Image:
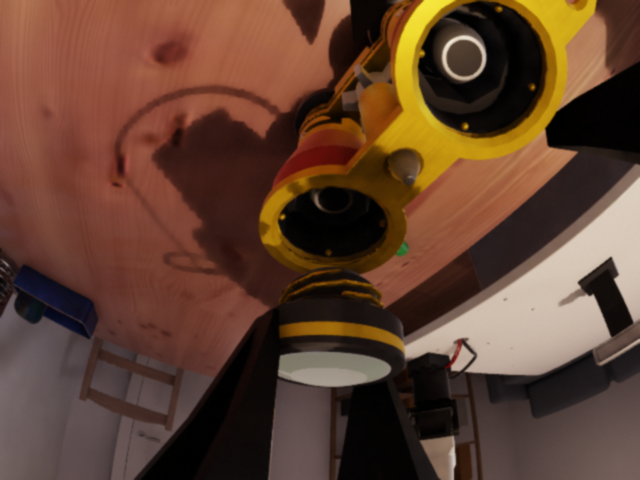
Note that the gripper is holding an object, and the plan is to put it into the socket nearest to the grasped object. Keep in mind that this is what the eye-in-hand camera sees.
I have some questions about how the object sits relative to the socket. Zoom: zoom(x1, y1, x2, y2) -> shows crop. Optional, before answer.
zoom(140, 90, 490, 440)
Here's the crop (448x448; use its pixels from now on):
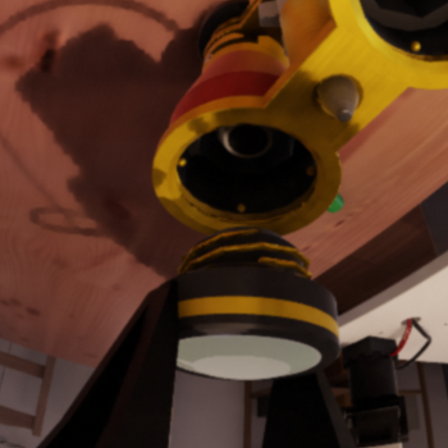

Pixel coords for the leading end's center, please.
(245, 251)

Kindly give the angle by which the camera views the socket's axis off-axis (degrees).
47

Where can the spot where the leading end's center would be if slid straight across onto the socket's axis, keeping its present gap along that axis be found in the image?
(246, 208)

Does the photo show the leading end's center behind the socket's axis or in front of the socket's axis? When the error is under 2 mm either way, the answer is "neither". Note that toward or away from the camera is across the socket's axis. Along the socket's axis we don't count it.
behind

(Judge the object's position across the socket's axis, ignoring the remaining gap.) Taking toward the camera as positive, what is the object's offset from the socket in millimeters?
-21 mm

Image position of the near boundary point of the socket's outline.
(246, 123)

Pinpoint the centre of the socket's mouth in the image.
(246, 186)

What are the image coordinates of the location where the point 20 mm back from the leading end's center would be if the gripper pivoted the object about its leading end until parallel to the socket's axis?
(245, 310)

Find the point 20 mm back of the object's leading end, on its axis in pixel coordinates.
(243, 310)

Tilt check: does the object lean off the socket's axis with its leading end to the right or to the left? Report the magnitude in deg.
1° right

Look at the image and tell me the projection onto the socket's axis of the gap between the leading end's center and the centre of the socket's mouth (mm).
8
